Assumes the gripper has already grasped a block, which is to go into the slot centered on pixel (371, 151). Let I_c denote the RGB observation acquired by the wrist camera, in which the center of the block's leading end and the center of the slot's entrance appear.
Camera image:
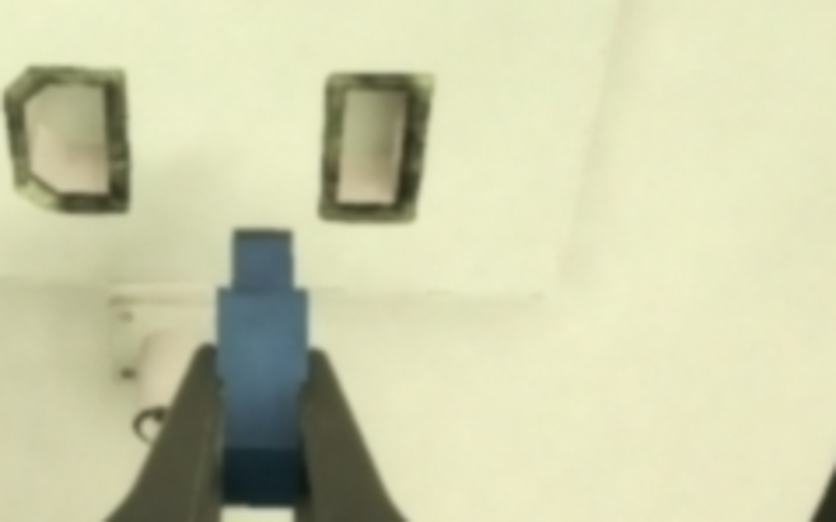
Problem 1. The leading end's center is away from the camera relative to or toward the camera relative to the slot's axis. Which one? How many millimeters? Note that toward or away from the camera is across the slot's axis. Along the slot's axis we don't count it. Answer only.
2.5 mm toward

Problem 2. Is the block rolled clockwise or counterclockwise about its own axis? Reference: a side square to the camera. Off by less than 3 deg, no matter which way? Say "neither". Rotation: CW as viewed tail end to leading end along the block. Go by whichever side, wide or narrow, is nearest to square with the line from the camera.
neither

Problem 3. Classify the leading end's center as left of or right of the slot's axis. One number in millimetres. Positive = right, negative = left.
-12.8
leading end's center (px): (260, 288)
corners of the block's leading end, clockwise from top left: (232, 228), (293, 229), (286, 344), (230, 343)
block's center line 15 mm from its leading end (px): (260, 393)
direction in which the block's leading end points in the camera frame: [0.05, -0.71, 0.70]
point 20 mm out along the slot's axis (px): (376, 270)
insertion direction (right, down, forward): [0.07, -0.71, 0.70]
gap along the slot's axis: 25.1 mm
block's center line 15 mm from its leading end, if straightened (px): (257, 394)
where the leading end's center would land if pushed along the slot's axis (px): (265, 137)
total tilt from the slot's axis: 1 deg
